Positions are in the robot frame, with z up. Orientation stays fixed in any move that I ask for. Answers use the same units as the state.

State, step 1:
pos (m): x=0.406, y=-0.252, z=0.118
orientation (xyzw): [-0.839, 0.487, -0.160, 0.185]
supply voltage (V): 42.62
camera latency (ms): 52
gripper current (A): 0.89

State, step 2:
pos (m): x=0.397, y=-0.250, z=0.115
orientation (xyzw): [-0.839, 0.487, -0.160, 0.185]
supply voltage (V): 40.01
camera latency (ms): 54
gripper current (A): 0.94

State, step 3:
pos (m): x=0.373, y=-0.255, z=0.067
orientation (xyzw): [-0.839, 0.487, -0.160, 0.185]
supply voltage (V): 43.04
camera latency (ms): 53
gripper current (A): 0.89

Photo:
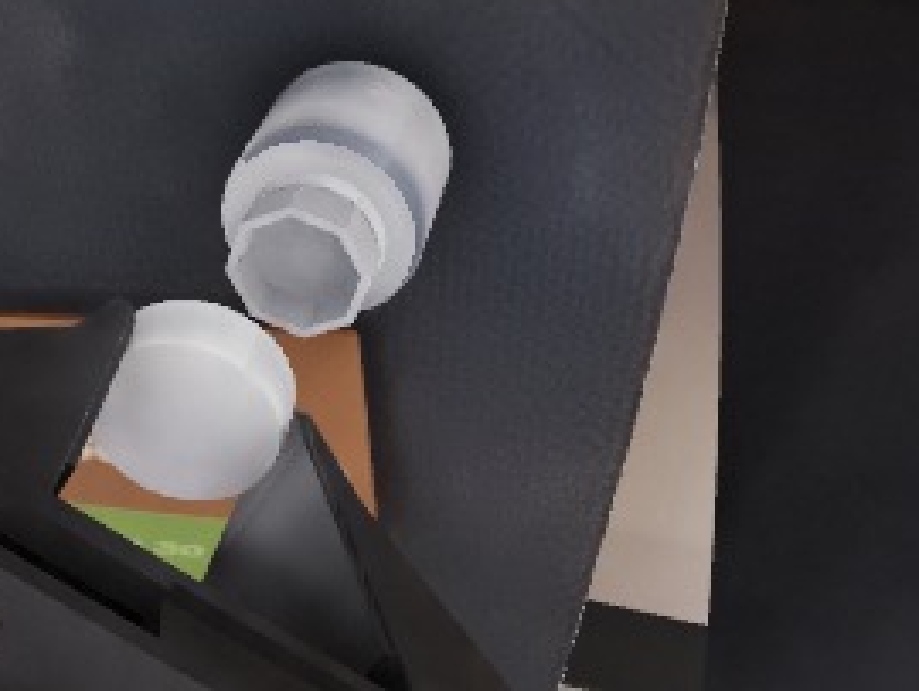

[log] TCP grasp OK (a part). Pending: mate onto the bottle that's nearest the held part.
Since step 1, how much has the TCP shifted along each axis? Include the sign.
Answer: x=-0.033, y=-0.003, z=-0.051
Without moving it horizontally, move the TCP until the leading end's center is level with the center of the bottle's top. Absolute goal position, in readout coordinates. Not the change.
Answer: x=0.373, y=-0.255, z=0.047
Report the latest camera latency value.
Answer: 53 ms
